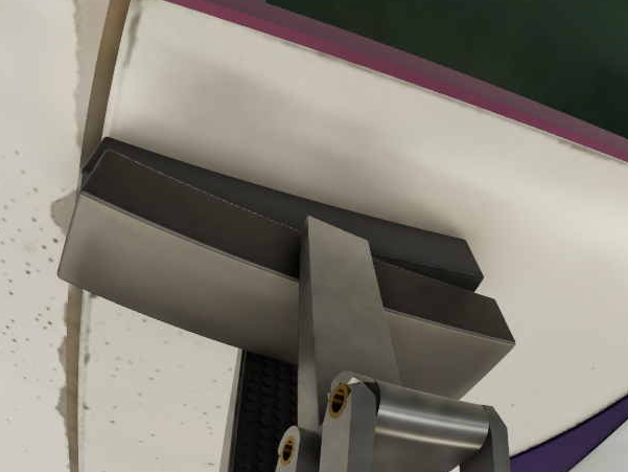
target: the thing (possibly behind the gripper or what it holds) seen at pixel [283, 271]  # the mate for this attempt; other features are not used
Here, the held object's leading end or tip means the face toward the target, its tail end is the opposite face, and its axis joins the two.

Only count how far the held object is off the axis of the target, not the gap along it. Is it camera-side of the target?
Yes.

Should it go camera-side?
No.

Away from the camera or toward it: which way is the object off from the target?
toward

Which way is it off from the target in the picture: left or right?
Right

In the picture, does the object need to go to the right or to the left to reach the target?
It needs to go to the left.

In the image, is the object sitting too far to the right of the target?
Yes

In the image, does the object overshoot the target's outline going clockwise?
Yes.

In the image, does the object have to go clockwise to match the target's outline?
No.

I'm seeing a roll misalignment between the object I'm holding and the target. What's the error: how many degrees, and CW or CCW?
8° CW
